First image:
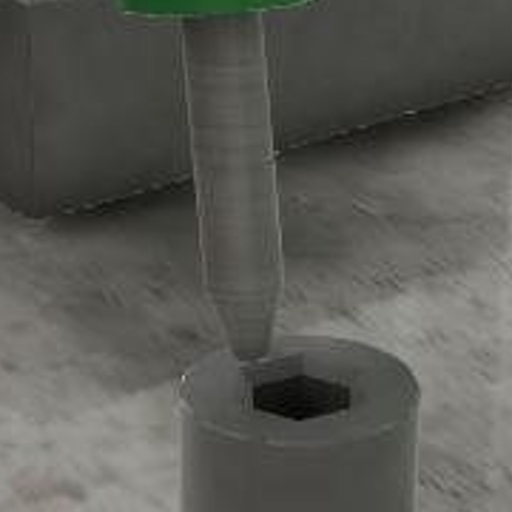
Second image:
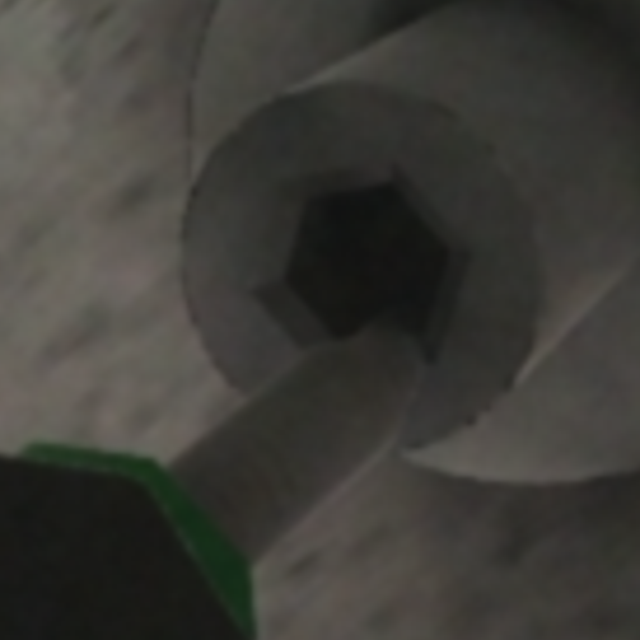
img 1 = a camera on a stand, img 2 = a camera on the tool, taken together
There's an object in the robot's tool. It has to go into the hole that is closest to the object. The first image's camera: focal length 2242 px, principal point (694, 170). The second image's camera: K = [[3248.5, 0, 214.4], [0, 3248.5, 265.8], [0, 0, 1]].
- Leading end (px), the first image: (251, 358)
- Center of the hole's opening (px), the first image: (300, 386)
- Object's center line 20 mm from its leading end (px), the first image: (231, 139)
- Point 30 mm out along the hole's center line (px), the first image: (306, 78)
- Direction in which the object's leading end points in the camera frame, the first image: [0.05, 0.98, 0.19]
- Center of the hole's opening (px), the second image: (359, 271)
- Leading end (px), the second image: (401, 353)
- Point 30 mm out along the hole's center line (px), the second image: (179, 406)
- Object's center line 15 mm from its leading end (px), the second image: (276, 459)
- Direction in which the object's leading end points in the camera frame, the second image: [0.48, -0.35, 0.80]
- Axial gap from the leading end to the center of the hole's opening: 4.2 mm
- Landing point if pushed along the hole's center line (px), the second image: (421, 335)
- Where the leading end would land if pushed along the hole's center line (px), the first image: (251, 399)
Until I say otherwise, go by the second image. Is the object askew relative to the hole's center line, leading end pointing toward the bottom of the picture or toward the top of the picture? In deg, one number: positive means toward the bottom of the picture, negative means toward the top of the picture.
-8.6
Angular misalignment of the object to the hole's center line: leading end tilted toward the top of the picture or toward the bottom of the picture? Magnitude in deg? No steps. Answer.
8.6° up
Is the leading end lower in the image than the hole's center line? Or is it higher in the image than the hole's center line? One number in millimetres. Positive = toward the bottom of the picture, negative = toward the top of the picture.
+3.5
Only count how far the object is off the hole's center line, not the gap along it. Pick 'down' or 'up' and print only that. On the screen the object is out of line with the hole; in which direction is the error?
down
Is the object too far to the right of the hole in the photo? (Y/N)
Y
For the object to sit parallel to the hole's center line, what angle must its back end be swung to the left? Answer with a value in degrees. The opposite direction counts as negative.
-9.5
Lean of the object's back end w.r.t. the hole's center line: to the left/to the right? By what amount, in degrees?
9.5° left
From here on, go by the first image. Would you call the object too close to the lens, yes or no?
Yes
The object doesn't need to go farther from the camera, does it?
Yes, it does.
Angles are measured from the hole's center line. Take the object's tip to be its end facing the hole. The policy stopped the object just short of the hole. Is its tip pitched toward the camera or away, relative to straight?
Its tip is pitched toward the camera.
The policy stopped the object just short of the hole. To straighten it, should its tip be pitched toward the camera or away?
Its tip should be pitched away from the camera.
